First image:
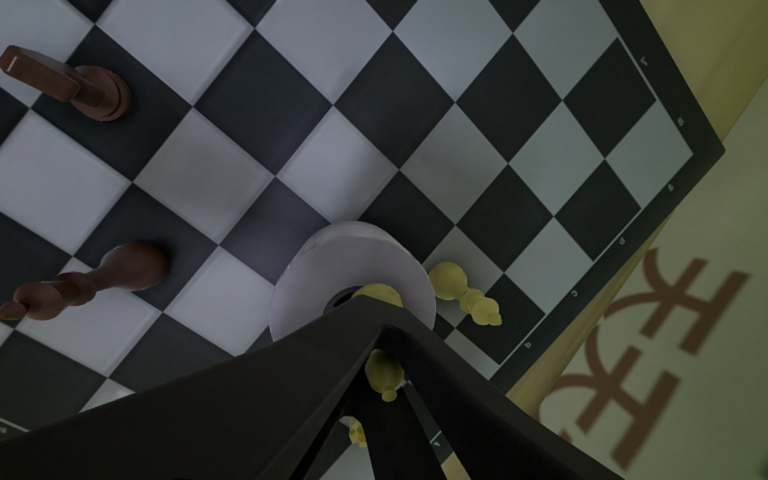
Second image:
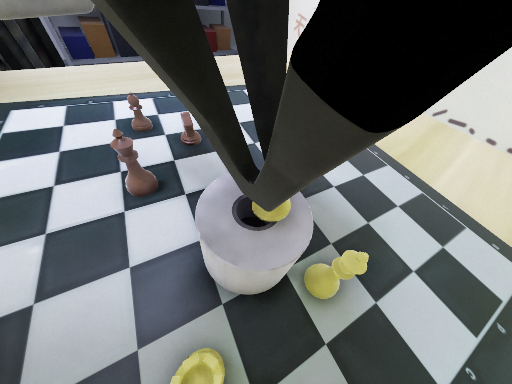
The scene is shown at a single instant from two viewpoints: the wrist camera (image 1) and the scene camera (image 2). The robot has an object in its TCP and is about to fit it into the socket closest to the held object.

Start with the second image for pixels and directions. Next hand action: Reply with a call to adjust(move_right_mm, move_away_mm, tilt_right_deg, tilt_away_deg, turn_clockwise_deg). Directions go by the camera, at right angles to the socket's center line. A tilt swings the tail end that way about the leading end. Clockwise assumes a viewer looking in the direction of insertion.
adjust(-5.8, -3.1, 4, 5, 0)
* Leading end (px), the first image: (374,307)
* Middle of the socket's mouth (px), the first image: (356,317)
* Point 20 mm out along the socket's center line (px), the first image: (361,358)
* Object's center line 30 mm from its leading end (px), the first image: (382,389)
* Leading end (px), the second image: (270,206)
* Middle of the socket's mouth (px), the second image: (256,210)
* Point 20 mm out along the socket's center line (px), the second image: (263,178)
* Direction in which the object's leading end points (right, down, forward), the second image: [-0.03, 0.59, 0.81]
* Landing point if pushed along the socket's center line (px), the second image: (270,208)
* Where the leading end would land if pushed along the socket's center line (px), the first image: (373,305)
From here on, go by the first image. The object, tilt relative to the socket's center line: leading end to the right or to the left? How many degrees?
Right, 5°
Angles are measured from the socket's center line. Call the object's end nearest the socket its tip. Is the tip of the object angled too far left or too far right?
Too far right
